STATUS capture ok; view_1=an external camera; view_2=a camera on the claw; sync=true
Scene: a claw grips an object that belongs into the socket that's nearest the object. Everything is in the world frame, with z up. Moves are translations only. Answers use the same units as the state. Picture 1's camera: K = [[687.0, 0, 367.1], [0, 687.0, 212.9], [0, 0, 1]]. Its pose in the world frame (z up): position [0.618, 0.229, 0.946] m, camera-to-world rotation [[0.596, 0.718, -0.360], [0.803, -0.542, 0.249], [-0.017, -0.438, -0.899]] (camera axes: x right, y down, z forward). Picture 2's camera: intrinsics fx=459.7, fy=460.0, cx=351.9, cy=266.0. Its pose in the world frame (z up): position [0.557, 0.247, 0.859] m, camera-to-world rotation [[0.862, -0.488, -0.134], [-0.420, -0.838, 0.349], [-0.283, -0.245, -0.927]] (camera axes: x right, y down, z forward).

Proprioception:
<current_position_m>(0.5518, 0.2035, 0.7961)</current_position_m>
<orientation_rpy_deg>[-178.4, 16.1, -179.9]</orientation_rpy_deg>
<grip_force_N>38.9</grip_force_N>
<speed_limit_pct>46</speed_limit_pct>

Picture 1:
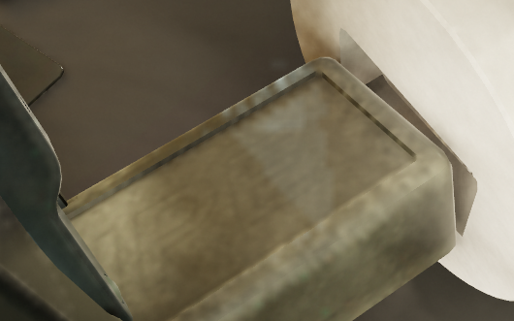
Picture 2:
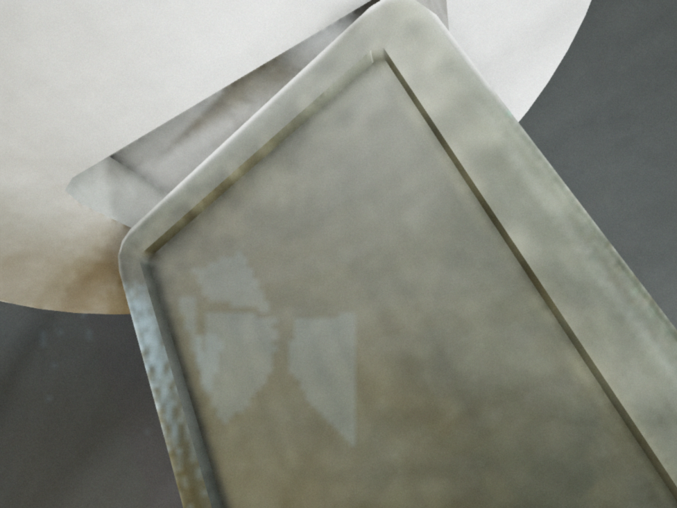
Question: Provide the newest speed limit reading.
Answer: 46%
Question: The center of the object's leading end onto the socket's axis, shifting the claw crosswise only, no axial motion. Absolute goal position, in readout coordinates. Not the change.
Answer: (0.5518, 0.2035, 0.7983)
